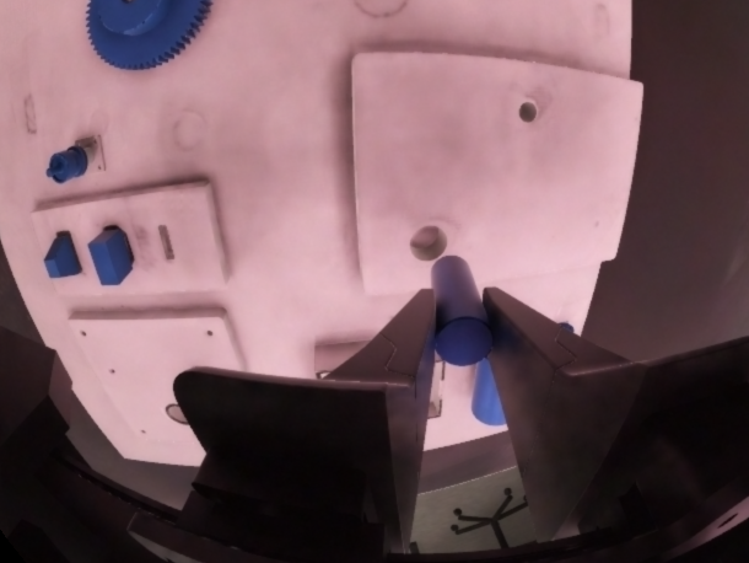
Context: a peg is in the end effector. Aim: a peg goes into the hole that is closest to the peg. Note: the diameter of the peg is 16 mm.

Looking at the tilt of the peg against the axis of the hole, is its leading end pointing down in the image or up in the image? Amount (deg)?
down, 8°
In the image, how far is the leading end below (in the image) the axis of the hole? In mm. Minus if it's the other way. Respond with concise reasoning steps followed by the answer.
Leading end at (450, 274), hole at (428, 243)
Gap along the axis ≈ 24.2 mm
Pushed straight in, it lands at (433, 247)
Its miss has a component of 4.6 px down in the image
Scale that way ≈ 2.01 px/mm
Offset = 4.6 / 2.01 = 2.3 mm
Answer: 2.3
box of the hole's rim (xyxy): [410, 225, 447, 261]
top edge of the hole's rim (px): (429, 225)
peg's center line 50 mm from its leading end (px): (464, 343)
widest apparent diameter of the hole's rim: 39 px
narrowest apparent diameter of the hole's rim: 33 px
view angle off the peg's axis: 22°
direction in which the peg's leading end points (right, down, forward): [0.01, -0.25, 0.97]
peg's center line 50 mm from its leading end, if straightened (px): (505, 358)
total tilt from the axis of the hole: 17°
